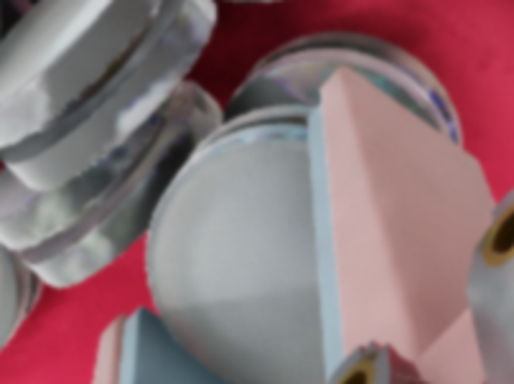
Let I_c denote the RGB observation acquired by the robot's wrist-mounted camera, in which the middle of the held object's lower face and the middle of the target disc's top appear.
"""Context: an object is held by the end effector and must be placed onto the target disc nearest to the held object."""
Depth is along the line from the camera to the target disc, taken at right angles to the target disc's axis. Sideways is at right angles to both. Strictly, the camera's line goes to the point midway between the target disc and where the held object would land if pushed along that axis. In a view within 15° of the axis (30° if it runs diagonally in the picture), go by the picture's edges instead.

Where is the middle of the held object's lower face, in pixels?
[300, 232]
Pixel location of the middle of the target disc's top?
[327, 178]
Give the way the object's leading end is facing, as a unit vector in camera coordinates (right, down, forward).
[0.18, -0.35, 0.92]
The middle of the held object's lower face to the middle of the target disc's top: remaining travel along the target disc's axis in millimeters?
18.4 mm
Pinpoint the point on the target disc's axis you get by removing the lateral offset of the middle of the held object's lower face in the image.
[300, 233]
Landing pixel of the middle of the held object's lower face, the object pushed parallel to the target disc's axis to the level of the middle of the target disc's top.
[327, 177]
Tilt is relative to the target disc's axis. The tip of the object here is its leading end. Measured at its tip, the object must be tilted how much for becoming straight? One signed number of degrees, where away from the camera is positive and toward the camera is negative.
-3.3°
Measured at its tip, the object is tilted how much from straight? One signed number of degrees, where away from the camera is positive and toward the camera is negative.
+3.3°
